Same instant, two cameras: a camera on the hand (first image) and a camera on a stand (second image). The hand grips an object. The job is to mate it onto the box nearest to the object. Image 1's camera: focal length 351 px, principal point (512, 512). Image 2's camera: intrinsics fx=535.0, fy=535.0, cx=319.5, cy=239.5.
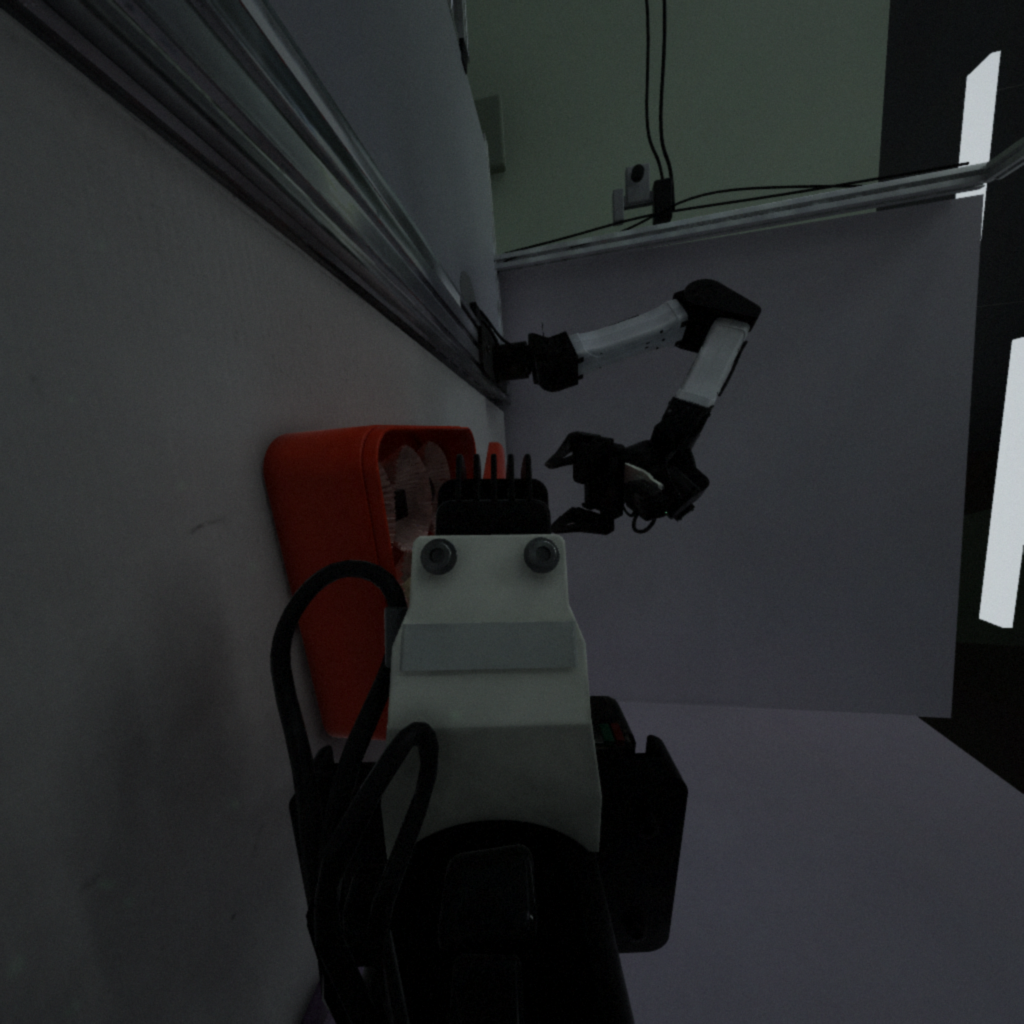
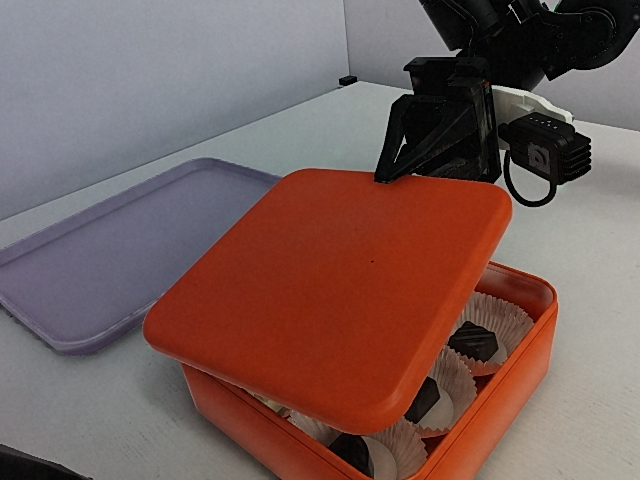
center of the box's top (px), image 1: (455, 551)
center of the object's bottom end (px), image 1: (489, 579)
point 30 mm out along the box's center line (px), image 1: (494, 549)
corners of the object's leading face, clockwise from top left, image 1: (489, 437), (494, 607), (489, 795), (477, 506)
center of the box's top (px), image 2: (362, 310)
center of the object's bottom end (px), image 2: (327, 269)
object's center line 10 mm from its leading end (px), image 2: (323, 257)
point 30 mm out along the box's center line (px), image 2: (359, 271)
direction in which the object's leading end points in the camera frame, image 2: [0.29, 0.76, 0.58]
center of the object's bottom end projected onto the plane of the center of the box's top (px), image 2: (331, 298)
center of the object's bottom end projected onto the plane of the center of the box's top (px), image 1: (459, 580)

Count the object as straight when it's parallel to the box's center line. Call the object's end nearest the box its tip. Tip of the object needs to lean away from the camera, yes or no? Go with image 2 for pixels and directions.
No

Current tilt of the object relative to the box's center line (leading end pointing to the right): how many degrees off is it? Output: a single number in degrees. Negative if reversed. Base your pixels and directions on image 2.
10

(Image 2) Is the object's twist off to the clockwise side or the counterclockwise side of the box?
counterclockwise

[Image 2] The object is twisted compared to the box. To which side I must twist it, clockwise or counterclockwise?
Clockwise

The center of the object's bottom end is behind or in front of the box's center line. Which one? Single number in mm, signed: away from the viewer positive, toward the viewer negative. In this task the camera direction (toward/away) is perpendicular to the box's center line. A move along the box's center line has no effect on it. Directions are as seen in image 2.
16

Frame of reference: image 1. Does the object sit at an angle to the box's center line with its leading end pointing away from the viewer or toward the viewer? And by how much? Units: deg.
toward, 11 deg

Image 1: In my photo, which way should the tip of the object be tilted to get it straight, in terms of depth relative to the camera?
Away from the camera
